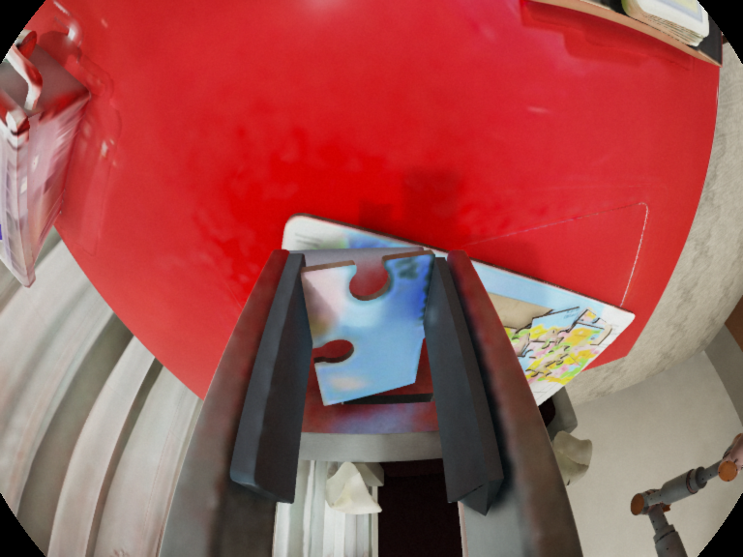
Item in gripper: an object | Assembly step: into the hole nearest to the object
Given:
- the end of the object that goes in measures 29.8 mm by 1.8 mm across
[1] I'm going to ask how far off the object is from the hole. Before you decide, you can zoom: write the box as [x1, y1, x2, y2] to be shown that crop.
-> [290, 260, 510, 480]
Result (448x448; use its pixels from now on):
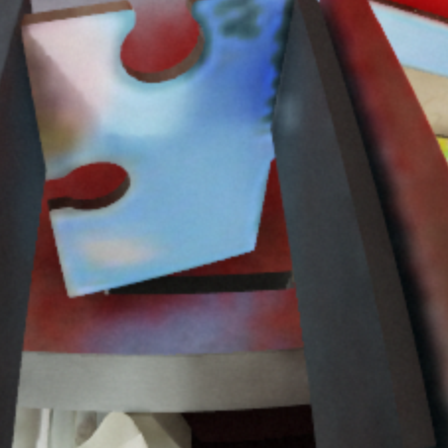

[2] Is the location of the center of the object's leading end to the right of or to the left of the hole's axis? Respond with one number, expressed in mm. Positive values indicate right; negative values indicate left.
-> -6.2

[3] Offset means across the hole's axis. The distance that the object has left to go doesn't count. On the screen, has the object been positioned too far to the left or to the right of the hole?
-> It has been positioned too far to the left.

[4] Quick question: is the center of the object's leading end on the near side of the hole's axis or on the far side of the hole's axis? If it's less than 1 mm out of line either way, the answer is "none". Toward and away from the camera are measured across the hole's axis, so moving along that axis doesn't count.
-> near side

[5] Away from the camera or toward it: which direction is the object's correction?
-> Away from the camera.

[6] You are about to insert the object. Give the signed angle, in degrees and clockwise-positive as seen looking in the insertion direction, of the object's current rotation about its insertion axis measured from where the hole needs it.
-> -16.0°

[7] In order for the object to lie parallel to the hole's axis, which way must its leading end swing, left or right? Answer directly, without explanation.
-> right

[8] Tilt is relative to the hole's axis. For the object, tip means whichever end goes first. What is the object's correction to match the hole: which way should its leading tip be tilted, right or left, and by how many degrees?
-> Right, 3.0 degrees

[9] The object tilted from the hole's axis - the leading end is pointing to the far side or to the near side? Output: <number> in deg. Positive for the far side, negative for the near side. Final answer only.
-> -3.5

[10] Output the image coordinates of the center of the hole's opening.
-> (199, 284)

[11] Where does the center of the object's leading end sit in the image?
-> (160, 273)

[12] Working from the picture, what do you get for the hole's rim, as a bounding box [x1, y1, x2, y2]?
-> [103, 270, 293, 294]

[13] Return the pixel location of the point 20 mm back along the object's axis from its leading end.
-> (162, 194)

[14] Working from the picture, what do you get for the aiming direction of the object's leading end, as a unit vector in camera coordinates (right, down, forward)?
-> [-0.02, 0.80, 0.60]

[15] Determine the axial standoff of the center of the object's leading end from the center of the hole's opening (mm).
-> 7.4

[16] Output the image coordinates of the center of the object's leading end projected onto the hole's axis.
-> (199, 263)
